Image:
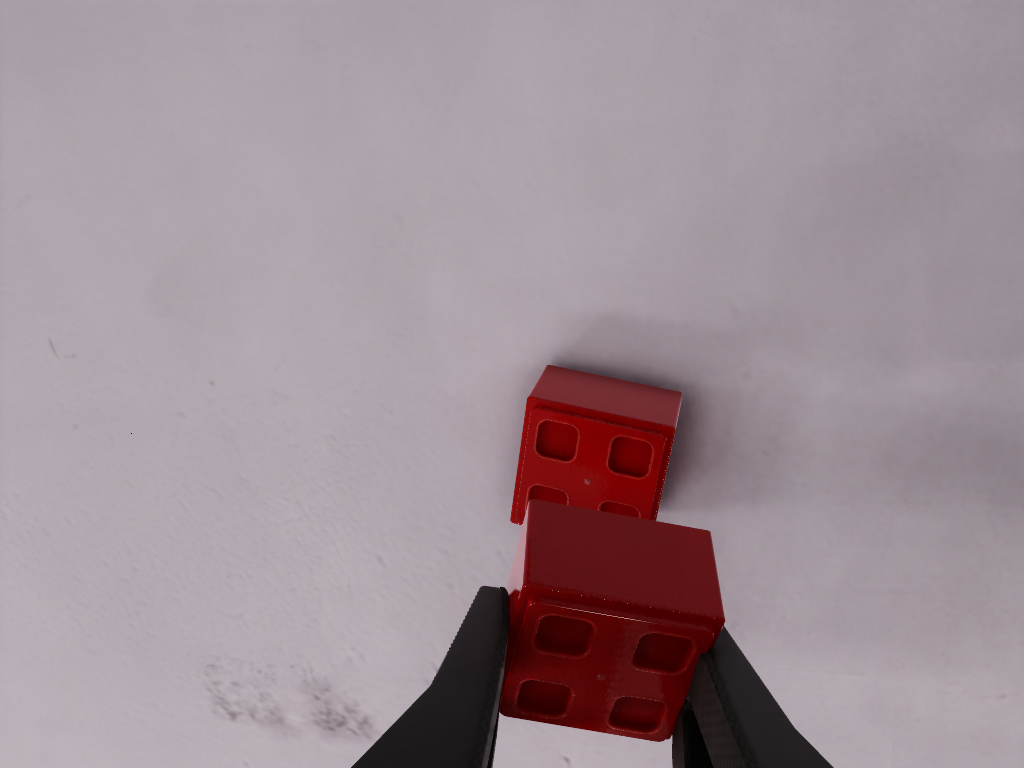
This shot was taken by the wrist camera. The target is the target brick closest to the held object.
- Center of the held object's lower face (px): [599, 578]
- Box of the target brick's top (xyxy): [513, 406, 668, 554]
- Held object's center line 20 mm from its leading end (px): [601, 672]
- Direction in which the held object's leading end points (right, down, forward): [0.06, -0.56, 0.82]
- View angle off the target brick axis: 29°
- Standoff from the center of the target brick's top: 32.8 mm
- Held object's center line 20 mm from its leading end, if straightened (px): [579, 649]
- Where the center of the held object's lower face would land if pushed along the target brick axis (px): [624, 489]
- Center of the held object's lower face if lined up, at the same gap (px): [556, 567]
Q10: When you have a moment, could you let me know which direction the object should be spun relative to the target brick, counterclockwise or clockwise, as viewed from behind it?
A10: Counterclockwise
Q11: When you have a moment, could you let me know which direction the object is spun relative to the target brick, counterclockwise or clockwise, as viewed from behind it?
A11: Clockwise
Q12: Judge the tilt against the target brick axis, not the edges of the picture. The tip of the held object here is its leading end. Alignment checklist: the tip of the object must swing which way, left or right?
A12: right
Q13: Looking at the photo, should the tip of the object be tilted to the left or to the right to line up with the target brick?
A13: To the right.
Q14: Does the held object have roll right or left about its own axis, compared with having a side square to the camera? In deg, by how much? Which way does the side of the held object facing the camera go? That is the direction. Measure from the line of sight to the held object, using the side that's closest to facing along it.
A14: Right, 14°
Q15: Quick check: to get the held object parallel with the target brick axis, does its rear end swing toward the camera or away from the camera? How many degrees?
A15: Toward, 10°
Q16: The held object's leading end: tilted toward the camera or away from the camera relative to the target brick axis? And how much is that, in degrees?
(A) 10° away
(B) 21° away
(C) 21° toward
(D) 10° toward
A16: D
